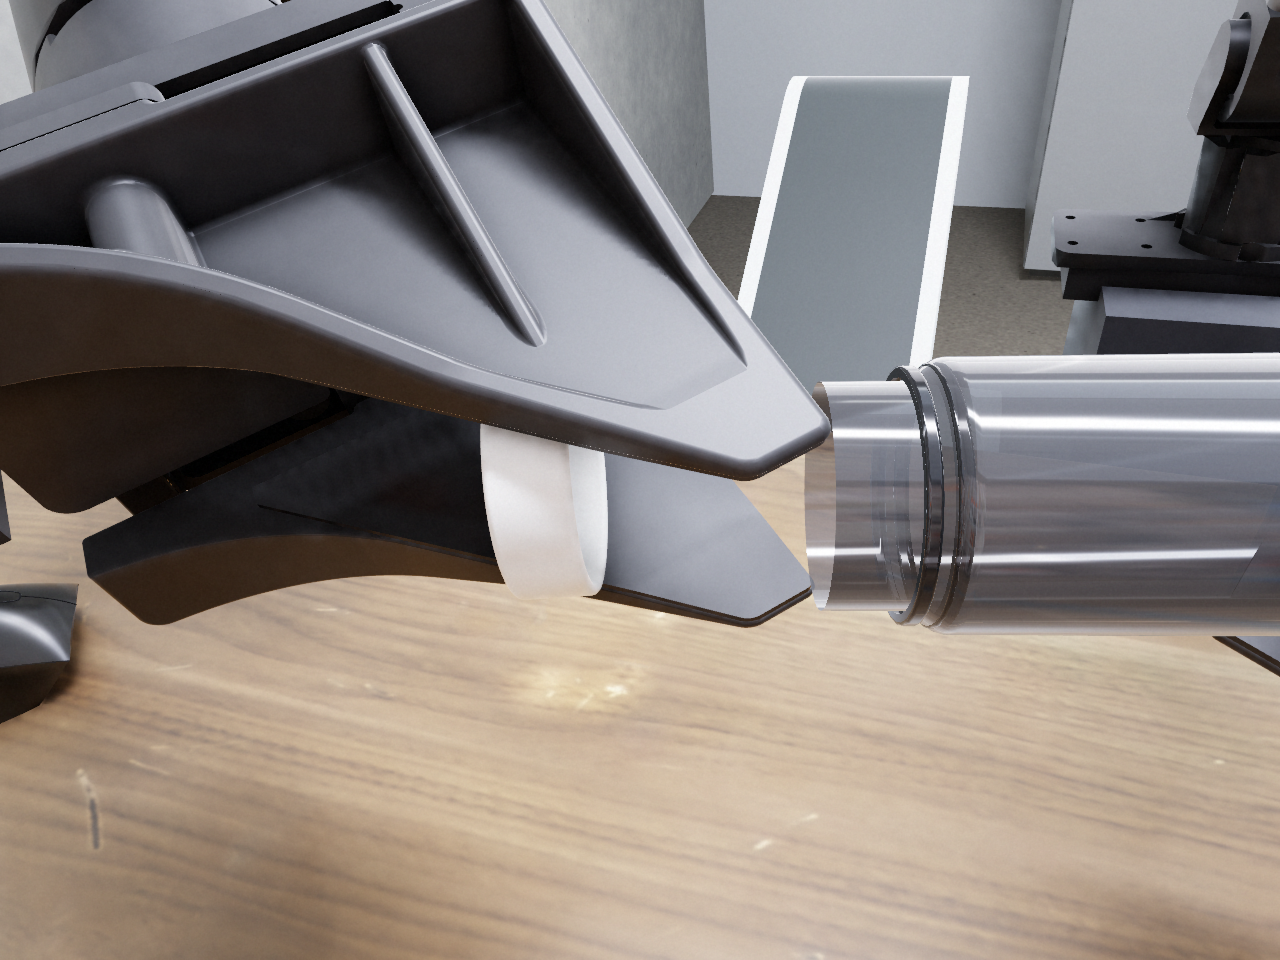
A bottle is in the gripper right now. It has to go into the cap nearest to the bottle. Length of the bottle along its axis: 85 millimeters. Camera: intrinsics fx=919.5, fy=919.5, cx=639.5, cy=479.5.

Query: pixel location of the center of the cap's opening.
(589, 468)
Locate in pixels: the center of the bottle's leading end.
(818, 495)
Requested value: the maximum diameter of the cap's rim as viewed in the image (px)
229 px
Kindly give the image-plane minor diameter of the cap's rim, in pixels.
33 px
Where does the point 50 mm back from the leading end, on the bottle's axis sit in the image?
(1207, 494)
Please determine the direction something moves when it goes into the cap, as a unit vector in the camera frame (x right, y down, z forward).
[-0.99, 0.08, 0.09]
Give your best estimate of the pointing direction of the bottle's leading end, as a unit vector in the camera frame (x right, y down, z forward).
[-1.00, 0.00, 0.06]
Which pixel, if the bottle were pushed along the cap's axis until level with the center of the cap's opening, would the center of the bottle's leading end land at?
(587, 513)
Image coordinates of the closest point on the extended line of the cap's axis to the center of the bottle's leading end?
(811, 450)
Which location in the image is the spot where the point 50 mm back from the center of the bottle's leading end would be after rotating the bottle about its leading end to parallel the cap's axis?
(1213, 465)
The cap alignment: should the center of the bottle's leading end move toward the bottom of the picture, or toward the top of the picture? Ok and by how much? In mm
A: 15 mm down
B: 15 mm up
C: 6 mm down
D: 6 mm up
D
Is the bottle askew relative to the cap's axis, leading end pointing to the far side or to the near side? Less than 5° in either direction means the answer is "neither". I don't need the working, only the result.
neither
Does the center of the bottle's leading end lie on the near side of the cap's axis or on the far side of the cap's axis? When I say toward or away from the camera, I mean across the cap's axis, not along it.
Near side
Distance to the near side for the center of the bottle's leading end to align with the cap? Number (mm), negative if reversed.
-5
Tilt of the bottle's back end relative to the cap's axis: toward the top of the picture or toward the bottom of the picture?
Down
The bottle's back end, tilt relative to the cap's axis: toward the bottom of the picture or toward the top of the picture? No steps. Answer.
Down
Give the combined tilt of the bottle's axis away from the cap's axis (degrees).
5°
